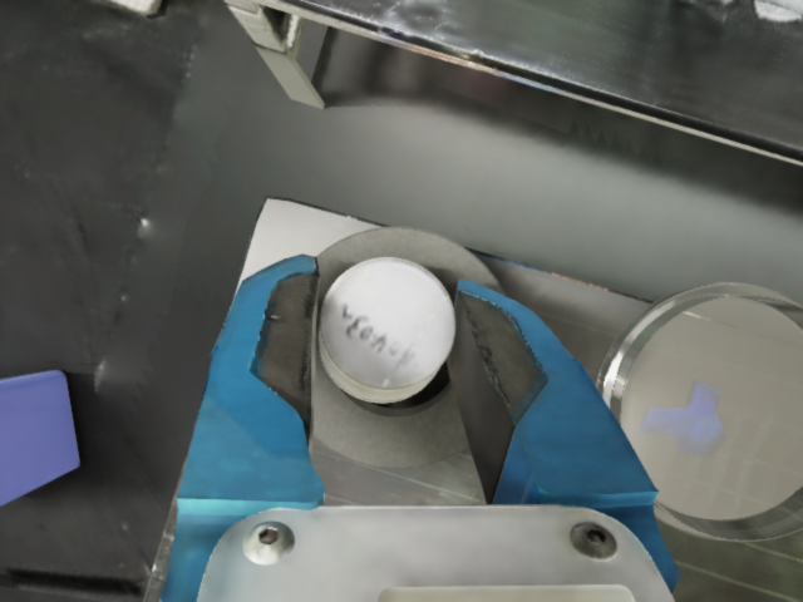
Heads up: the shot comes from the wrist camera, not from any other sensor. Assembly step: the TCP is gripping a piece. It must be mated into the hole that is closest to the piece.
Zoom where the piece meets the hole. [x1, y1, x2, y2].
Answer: [240, 170, 570, 500]
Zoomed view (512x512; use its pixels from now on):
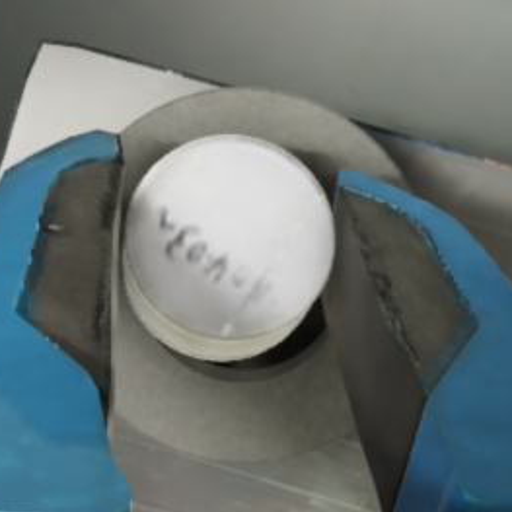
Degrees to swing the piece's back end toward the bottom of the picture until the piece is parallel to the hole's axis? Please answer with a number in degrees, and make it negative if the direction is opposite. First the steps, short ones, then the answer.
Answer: Leading end at (221, 261)
20 mm back along its center line: (229, 238)
If it were straight, that would be at (214, 270)
The difference has a component of 31.3 px toward the top of the picture
At about 5.4 px/mm, that's 31.3 / 5.4 = 5.8 mm
Its back end leans asin(5.8 / 20) = 17° that way, so its leading end points toward the bottom of the picture
Answer: +17
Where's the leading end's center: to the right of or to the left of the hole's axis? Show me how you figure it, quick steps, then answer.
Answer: Leading end at (221, 261), hole at (241, 276)
Gap along the axis ≈ 8.8 mm
Pushed straight in, it lands at (224, 258)
Its miss has a component of 17.0 px to the left
Scale that way ≈ 4.63 px/mm
Offset = 17.0 / 4.63 = 3.7 mm
Answer: Left
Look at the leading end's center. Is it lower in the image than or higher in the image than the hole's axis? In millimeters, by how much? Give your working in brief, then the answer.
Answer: Leading end at (221, 261), hole at (241, 276)
Gap along the axis ≈ 8.8 mm
Pushed straight in, it lands at (224, 258)
Its miss has a component of 17.8 px toward the top of the picture
Scale that way ≈ 4.64 px/mm
Offset = 17.8 / 4.64 = 3.8 mm
Answer: Higher, 3.8 mm
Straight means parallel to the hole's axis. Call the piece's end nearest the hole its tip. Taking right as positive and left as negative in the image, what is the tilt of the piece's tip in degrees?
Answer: -8°
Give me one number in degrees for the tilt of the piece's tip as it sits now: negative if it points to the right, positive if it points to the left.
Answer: +8°
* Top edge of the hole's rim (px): (241, 169)
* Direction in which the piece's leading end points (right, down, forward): [-0.10, 0.28, 0.96]
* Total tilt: 19°
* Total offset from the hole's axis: 5.3 mm
